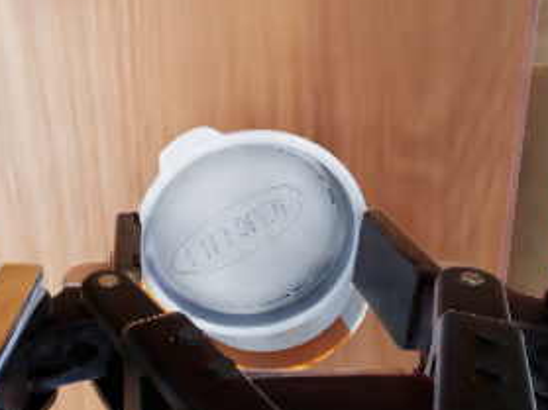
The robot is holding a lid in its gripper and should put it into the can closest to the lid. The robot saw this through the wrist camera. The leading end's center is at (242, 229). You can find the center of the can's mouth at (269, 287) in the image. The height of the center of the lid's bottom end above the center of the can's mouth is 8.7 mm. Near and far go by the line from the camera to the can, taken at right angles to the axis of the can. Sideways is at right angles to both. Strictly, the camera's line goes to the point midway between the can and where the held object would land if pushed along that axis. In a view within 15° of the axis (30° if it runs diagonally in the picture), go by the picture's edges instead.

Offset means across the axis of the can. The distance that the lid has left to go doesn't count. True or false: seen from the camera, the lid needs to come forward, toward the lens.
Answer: False
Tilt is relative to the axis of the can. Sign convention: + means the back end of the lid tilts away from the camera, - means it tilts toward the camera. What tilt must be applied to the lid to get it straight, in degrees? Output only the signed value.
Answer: -8
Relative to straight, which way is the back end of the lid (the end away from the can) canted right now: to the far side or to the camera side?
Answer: Far side
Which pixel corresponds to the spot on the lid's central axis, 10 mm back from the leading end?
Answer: (249, 244)
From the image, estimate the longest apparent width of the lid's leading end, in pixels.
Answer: 203 px
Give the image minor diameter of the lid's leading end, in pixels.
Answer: 177 px
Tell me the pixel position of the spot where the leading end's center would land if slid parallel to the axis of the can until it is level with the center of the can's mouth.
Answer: (239, 220)
